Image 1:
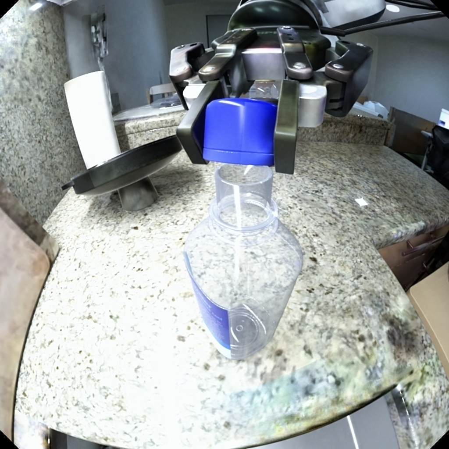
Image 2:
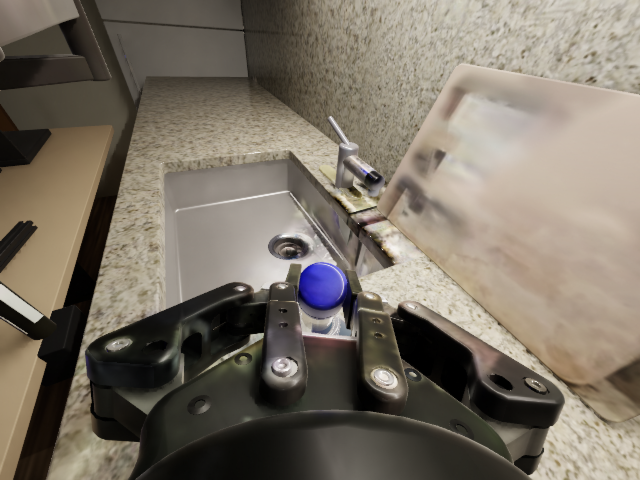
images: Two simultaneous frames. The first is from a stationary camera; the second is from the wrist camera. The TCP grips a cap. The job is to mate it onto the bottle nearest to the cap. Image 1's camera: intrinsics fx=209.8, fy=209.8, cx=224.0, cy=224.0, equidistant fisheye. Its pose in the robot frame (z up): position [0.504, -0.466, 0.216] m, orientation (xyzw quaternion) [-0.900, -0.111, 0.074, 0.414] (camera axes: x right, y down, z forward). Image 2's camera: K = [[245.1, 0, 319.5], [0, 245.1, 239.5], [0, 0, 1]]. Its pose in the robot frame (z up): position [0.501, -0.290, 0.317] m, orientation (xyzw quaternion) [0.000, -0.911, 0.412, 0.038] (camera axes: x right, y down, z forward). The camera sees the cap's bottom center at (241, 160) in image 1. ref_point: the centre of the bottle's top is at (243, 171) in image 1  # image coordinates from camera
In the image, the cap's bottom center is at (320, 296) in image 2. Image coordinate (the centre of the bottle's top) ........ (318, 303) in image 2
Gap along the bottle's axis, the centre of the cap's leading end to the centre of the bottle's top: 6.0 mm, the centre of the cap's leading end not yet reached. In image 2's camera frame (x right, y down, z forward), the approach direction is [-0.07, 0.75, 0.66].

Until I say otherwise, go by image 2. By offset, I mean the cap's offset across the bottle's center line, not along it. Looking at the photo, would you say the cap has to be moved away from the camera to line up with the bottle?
No
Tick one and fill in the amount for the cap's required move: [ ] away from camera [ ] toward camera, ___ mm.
Toward camera, 1.8 mm
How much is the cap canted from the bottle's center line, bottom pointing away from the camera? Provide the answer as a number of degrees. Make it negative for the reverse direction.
+17
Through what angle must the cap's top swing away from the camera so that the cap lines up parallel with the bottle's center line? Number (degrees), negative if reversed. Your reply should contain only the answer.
+17
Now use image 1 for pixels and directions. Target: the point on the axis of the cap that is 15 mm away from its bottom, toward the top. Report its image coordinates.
(243, 123)
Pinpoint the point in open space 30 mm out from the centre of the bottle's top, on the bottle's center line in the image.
(243, 101)
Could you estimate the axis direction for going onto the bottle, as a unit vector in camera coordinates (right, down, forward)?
[0.04, 0.76, 0.65]
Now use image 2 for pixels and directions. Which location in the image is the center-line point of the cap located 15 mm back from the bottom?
(322, 288)
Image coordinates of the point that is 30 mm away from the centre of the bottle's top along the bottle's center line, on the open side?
(322, 274)
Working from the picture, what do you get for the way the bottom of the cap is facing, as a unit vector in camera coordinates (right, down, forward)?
[-0.06, 0.52, 0.85]
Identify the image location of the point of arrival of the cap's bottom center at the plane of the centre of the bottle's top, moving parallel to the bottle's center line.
(320, 301)
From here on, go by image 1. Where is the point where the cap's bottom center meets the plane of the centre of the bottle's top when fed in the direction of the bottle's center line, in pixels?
(241, 173)
